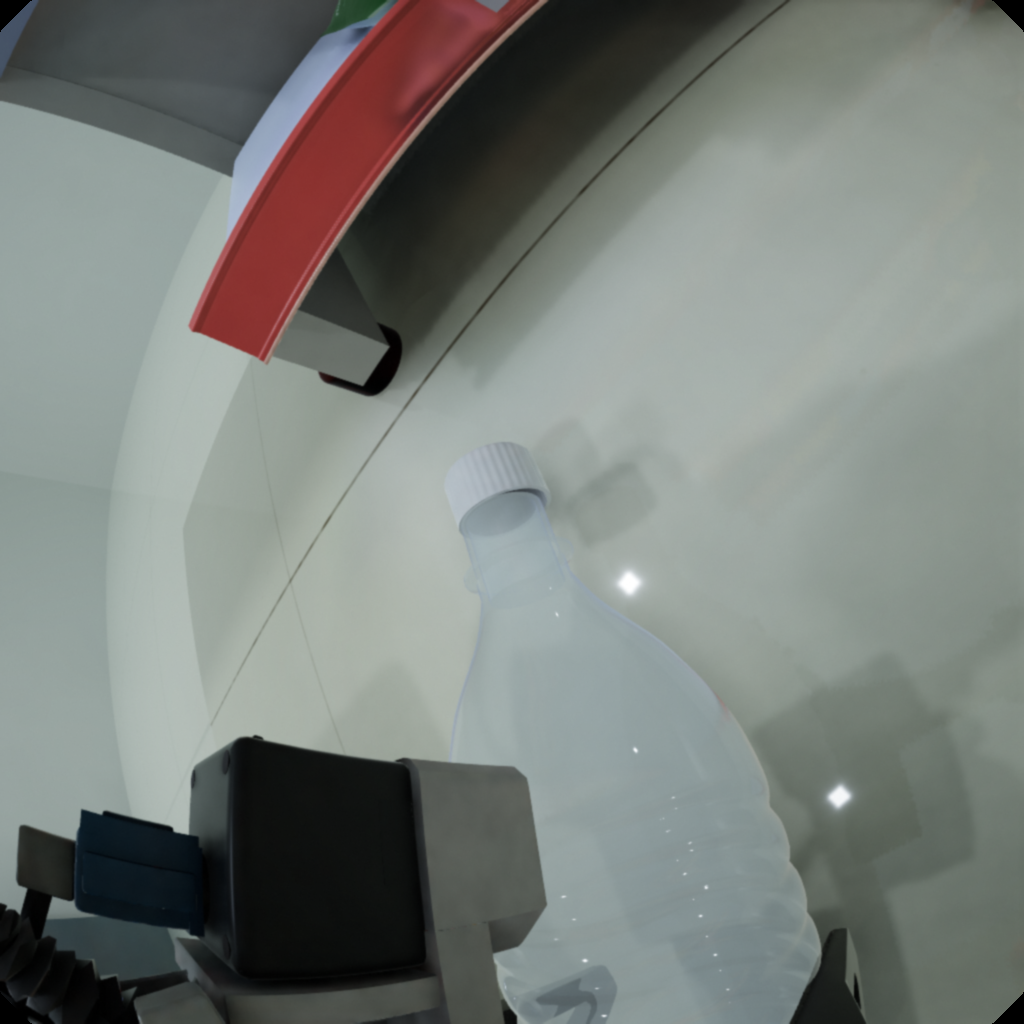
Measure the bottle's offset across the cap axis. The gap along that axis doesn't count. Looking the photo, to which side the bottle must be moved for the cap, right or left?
Right
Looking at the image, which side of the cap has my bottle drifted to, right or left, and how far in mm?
Left, 1.4 mm
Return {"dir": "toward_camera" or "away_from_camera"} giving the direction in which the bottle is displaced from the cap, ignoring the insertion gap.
{"dir": "toward_camera"}
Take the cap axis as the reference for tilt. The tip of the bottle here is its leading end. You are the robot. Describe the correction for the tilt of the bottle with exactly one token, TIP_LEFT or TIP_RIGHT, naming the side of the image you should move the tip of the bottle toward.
TIP_LEFT
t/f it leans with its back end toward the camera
true
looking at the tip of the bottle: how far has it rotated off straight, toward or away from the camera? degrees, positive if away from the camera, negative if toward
+3°
